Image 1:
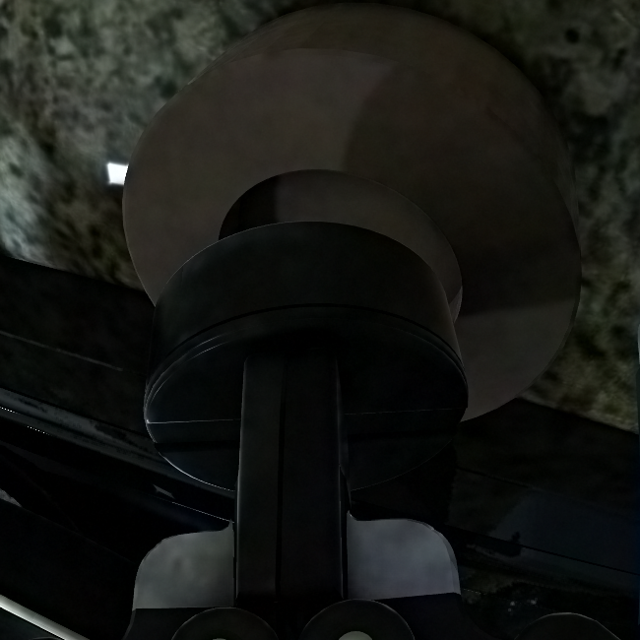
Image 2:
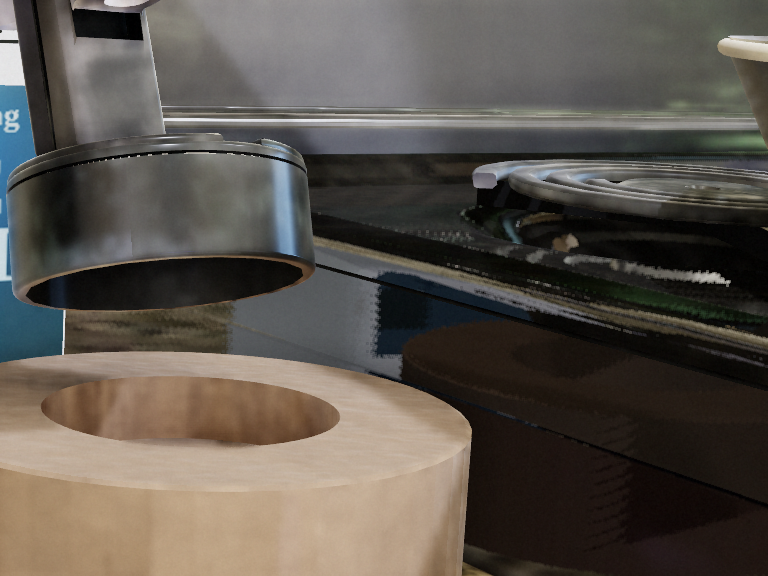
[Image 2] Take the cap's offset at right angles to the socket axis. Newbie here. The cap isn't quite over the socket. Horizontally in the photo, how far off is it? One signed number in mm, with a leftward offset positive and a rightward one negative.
+6 mm
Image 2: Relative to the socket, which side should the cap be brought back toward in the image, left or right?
Right
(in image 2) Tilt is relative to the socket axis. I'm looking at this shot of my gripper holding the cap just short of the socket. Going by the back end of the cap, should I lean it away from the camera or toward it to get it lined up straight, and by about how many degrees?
Toward the camera, 20°
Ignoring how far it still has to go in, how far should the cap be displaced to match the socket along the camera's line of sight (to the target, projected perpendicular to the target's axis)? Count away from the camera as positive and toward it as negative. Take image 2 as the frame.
+5 mm
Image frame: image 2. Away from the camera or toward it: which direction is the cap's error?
Toward the camera.
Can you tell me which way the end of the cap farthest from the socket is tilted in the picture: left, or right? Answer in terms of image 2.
Left
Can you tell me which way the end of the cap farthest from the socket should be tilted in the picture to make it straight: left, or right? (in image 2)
Right
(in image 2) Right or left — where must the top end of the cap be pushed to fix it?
It must be pushed to the right.
